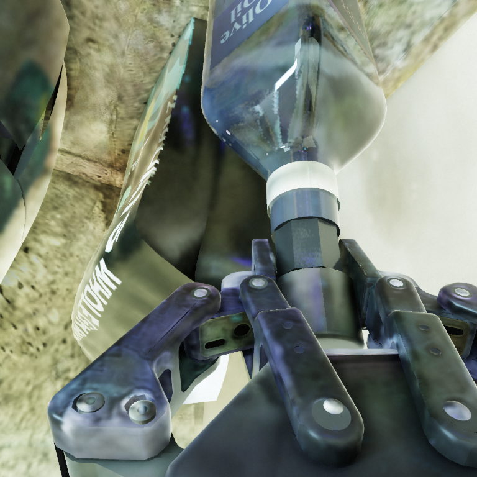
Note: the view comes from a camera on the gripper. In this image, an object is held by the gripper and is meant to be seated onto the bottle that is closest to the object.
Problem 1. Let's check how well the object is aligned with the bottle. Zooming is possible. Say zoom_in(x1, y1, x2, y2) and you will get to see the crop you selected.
zoom_in(260, 230, 410, 380)
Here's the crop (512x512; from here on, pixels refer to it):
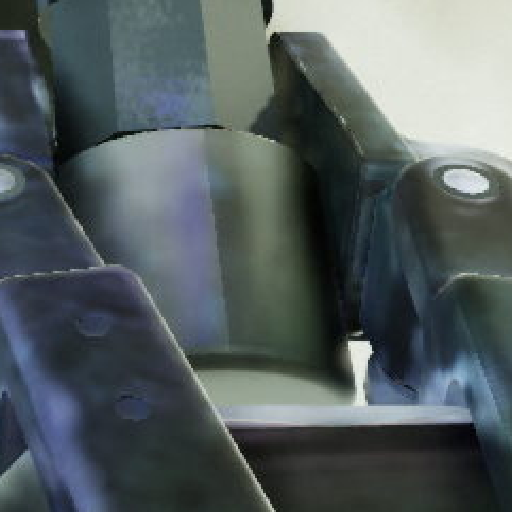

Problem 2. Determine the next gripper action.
Swing the object's back end 4° away from the camera, pivoting on its leading end. Then push it straight on.

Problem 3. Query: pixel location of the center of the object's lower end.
(174, 199)

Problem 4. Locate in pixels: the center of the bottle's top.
(170, 175)

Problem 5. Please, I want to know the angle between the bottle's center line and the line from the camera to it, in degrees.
66°

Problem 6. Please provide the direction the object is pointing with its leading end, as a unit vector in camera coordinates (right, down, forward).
[0.01, -0.81, 0.58]

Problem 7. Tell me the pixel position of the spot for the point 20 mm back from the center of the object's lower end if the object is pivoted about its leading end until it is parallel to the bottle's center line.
(191, 372)
